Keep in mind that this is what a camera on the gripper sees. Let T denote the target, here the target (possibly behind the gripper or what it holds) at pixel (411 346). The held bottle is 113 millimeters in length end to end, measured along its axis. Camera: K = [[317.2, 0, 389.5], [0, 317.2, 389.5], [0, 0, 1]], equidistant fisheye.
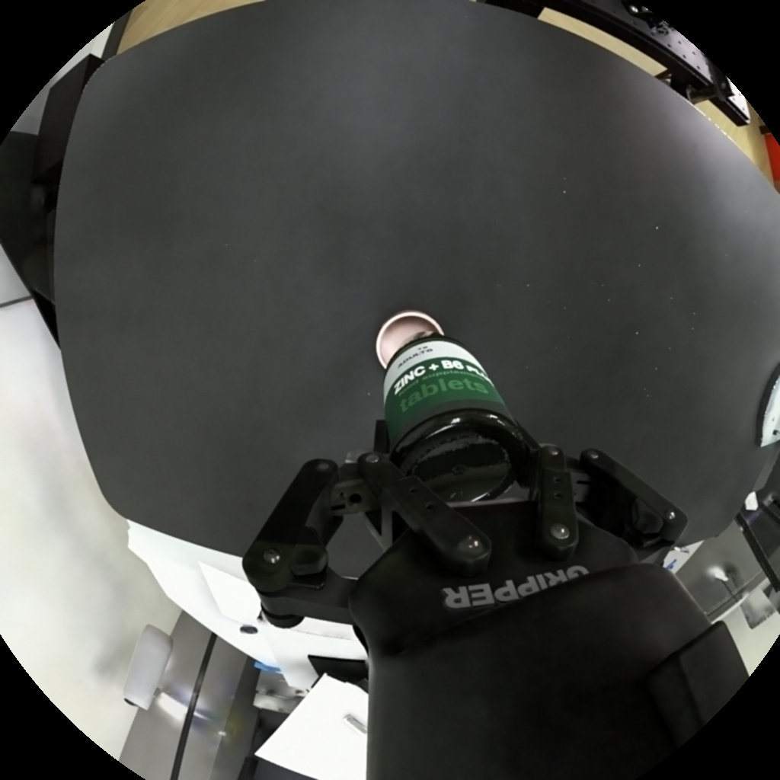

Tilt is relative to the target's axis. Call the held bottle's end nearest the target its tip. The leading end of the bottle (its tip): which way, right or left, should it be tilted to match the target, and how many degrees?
Right, 3°

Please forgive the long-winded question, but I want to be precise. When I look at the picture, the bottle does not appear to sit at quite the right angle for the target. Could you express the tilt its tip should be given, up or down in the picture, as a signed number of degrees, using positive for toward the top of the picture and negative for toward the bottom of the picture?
-9°

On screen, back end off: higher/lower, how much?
Lower, 9°

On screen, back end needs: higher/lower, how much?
Higher, 9°

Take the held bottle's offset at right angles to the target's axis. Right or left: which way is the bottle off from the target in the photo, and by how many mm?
Right, 10.3 mm

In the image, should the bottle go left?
Yes

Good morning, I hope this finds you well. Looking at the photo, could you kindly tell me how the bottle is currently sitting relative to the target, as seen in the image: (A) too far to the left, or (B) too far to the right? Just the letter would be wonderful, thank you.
B

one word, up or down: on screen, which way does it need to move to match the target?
up
